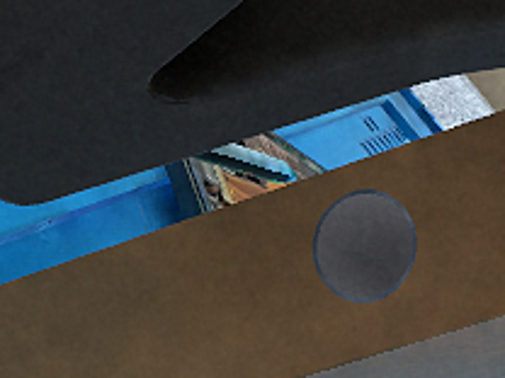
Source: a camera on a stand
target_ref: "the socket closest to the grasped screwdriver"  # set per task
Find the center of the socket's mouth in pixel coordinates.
[364, 245]
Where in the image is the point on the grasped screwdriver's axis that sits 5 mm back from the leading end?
[266, 167]
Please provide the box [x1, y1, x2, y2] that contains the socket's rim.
[316, 193, 412, 298]
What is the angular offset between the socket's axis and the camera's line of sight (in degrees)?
29
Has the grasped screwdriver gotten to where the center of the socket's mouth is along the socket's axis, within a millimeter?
no
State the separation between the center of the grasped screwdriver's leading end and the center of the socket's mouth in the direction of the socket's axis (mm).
15.5
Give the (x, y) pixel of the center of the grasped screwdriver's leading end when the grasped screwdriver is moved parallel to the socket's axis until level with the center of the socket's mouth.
[367, 203]
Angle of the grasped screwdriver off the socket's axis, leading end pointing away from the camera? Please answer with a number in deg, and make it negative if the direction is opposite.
0
